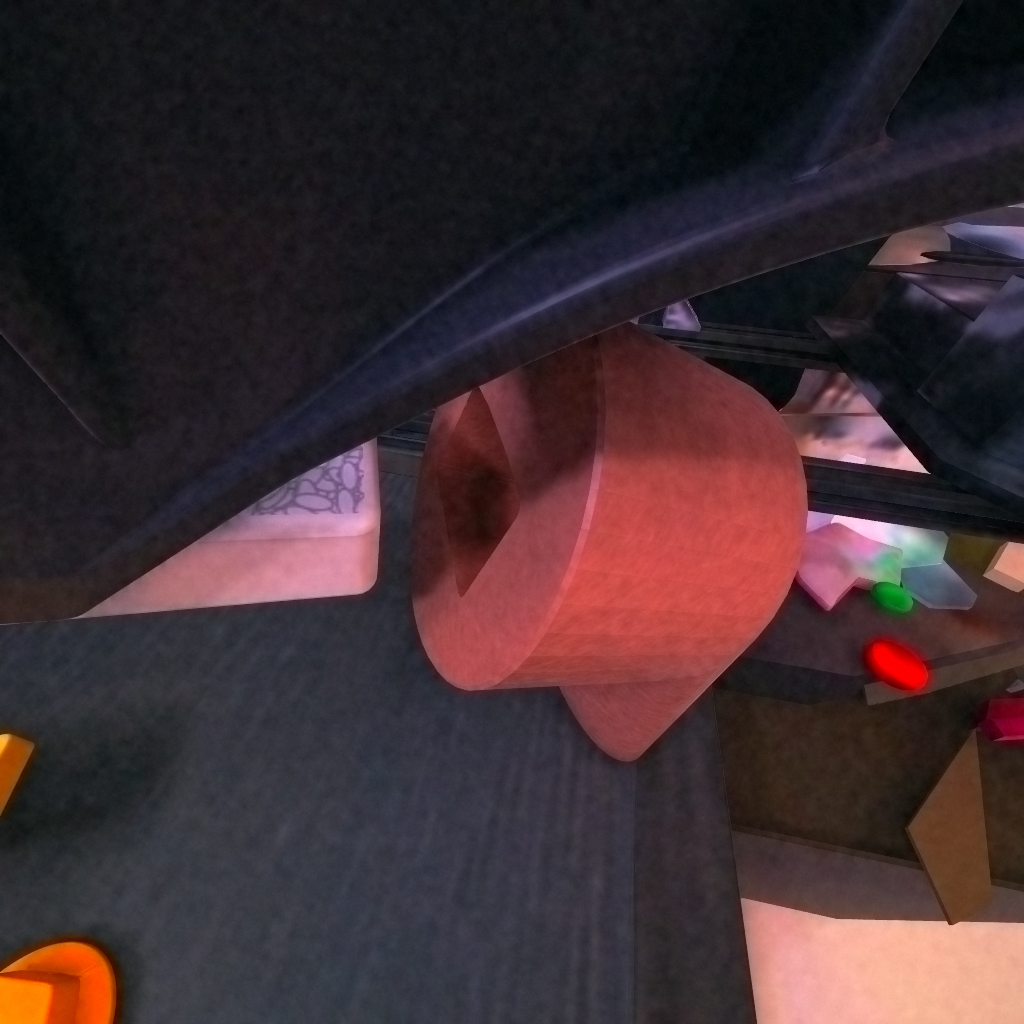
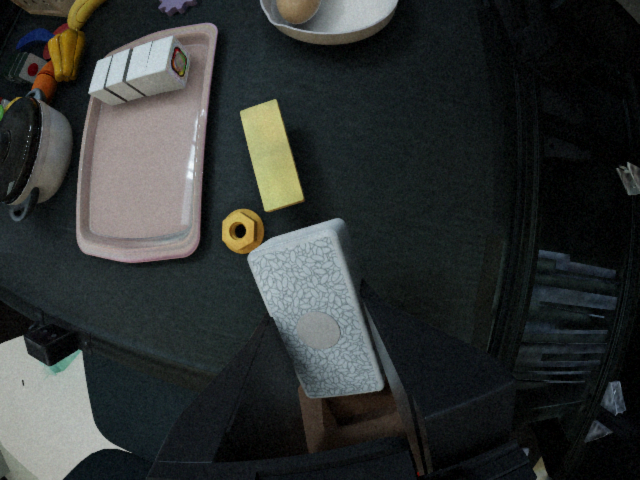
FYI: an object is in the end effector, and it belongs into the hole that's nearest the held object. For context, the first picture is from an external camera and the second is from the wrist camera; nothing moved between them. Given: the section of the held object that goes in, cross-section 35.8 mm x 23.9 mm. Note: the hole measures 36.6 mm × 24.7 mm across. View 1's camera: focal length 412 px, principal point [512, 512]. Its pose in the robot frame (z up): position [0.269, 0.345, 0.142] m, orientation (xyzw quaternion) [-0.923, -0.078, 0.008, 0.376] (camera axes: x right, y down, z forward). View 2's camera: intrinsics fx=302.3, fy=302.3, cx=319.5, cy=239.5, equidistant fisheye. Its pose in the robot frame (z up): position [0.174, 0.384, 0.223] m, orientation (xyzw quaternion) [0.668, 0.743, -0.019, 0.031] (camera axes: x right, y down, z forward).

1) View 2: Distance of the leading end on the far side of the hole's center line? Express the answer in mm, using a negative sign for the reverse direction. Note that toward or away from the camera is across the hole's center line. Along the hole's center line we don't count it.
+1.7
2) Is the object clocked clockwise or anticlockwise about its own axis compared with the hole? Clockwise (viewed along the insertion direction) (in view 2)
Clockwise
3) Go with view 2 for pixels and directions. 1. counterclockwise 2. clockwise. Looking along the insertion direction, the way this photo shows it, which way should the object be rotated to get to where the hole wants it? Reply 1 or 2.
1
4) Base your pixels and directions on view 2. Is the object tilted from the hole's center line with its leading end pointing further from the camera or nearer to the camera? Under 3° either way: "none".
Nearer
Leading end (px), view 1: [375, 471]
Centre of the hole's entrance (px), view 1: [469, 482]
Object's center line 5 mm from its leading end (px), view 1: [344, 471]
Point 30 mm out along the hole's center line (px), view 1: [291, 443]
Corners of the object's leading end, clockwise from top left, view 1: [372, 348], [383, 522], [379, 592], [370, 441]
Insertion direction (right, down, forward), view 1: [0.86, 0.16, 0.48]
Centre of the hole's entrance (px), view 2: [357, 401]
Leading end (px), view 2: [348, 380]
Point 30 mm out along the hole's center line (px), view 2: [343, 366]
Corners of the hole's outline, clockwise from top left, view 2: [320, 390], [388, 374], [399, 412], [323, 430]
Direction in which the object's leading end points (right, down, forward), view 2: [0.32, 0.93, 0.18]
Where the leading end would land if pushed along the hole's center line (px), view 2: [356, 399]
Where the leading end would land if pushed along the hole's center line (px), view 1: [466, 489]
